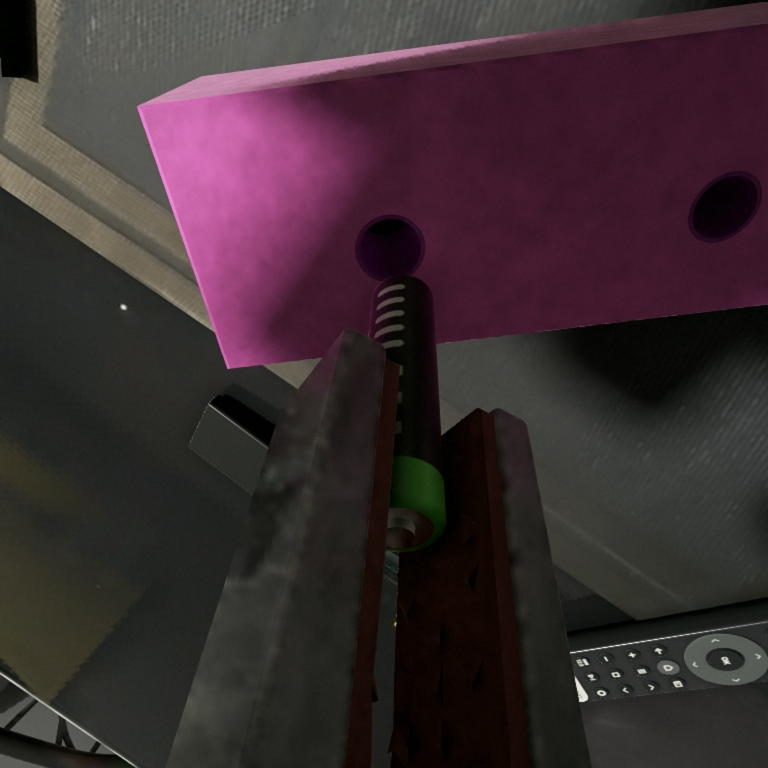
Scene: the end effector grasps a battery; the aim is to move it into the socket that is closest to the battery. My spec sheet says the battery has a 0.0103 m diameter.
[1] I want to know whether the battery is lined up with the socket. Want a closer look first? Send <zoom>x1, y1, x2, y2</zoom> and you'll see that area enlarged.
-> <zoom>200, 110, 540, 450</zoom>
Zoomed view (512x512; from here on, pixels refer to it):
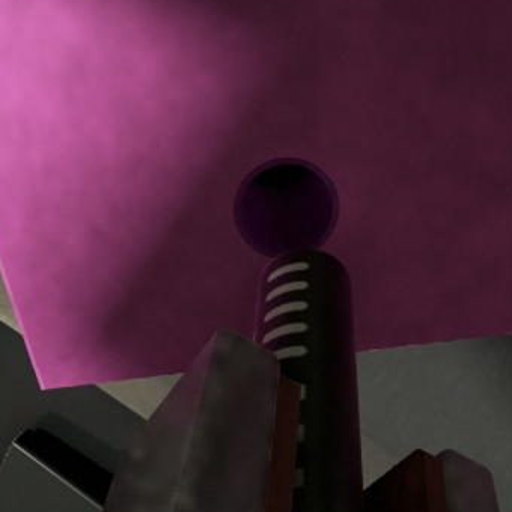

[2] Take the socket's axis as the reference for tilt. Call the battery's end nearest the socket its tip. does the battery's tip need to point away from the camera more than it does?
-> yes

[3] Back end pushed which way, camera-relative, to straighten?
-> Toward the camera.

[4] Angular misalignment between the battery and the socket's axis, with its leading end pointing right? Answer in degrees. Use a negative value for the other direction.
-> 6

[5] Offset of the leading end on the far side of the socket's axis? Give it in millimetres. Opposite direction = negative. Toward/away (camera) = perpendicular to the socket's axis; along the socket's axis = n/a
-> -2.0

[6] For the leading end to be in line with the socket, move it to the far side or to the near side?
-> Far side

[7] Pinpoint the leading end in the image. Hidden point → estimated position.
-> [305, 286]

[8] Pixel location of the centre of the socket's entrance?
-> [286, 210]

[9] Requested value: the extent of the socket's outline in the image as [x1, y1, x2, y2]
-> [240, 164, 333, 253]

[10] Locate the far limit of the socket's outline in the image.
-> [293, 253]

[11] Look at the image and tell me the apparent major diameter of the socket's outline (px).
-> 93

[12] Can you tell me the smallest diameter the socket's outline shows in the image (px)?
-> 88

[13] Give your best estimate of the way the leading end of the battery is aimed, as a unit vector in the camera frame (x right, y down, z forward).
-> [0.04, -0.67, 0.74]

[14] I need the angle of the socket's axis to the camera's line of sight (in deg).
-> 22

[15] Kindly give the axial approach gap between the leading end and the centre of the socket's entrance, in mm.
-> 27.5

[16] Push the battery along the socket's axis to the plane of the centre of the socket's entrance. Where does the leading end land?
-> [289, 195]

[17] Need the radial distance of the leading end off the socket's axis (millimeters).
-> 2.1
